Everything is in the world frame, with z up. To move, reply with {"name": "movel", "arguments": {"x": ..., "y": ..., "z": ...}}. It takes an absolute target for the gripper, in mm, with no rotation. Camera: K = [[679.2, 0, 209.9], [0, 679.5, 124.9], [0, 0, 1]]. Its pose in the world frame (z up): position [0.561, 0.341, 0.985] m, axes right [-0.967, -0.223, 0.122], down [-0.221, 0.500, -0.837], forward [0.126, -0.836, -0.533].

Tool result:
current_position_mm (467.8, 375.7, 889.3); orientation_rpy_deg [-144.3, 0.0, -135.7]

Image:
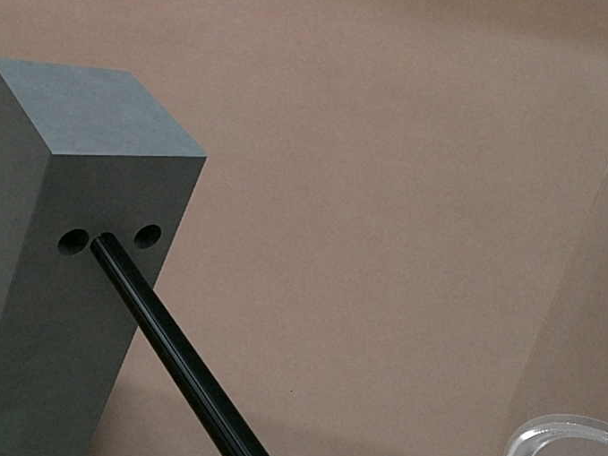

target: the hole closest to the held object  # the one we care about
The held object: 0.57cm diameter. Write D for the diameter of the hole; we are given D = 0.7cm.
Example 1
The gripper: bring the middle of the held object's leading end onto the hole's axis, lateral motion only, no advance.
{"name": "movel", "arguments": {"x": 470.6, "y": 378.4, "z": 886.1}}
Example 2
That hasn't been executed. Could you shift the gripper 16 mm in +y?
{"name": "movel", "arguments": {"x": 467.8, "y": 391.7, "z": 889.3}}
